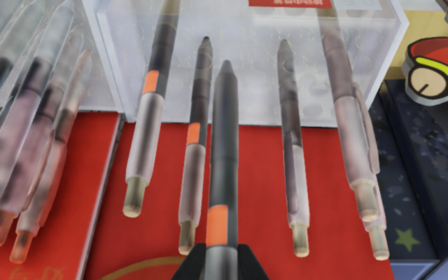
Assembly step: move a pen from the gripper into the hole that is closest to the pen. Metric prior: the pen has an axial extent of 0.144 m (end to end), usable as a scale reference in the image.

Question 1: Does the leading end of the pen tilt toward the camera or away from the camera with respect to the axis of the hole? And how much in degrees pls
toward, 1 deg

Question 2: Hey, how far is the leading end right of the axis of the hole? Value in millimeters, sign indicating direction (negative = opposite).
-2.6

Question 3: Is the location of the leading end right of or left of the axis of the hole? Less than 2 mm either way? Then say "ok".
left

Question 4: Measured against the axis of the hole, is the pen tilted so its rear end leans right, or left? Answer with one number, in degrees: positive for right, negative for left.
0

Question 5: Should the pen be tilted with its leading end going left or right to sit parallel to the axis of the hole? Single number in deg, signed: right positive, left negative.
0

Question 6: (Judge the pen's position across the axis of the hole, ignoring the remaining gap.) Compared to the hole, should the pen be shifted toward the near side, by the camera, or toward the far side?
Toward the far side, 2.3 mm.

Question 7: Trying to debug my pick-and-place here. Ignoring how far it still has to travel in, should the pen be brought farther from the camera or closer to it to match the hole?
Farther

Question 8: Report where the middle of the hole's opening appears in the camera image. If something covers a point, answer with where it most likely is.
(232, 36)

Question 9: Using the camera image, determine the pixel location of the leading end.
(226, 61)

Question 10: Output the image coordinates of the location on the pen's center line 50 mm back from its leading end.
(224, 148)

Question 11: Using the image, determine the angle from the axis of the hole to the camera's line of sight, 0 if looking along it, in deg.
34 deg

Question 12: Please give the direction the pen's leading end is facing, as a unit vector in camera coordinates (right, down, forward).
[0.02, -0.78, 0.62]

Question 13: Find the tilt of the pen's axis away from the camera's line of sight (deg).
39 deg

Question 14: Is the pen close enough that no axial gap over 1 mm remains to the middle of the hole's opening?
no

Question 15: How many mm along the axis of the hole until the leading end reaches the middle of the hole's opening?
23.5 mm

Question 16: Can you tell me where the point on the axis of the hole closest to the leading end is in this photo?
(232, 65)

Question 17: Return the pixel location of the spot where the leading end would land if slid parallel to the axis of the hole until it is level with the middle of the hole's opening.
(227, 32)

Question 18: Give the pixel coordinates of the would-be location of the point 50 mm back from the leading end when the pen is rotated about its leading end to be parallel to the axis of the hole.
(224, 146)
